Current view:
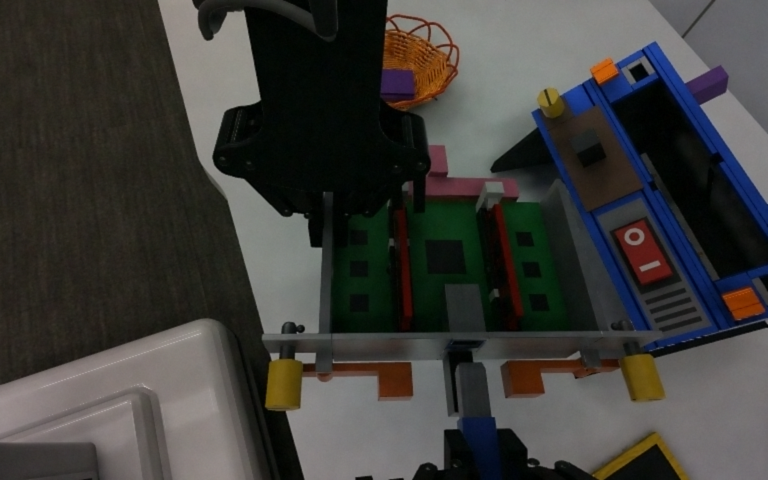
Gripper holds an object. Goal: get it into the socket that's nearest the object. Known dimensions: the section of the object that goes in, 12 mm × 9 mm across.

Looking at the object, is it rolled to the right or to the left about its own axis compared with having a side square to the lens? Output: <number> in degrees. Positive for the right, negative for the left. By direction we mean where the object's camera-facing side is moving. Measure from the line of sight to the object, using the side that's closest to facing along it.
14
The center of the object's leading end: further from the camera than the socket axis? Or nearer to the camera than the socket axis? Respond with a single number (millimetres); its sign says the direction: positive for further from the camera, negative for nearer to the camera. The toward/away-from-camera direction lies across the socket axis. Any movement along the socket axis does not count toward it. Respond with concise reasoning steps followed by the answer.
Leading end at (469, 364), socket at (465, 344)
Gap along the axis ≈ 9.4 mm
Pushed straight in, it lands at (466, 343)
Its miss has a component of 1.1 px nearer to the camera
Scale that way ≈ 0.6 px/mm
Offset = 1.1 / 0.6 = 1.8 mm
Final answer: -1.8
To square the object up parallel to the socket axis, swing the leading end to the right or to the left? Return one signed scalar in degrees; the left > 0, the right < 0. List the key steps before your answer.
Leading end at (469, 364)
30 mm back along its center line: (477, 436)
If it were straight, that would be at (478, 436)
The difference has a component of 1.1 px to the left
At about 2.42 px/mm, that's 1.1 / 2.42 = 0.5 mm
Its tail end leans asin(0.5 / 30) = 1° that way, so its leading end points to the right
Final answer: 1
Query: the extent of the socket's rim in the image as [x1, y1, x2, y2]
[449, 341, 482, 347]
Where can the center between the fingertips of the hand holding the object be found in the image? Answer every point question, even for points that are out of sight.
(477, 449)
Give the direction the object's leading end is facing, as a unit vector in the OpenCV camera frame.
[-0.02, -0.88, 0.48]
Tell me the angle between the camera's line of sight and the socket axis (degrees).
74 degrees
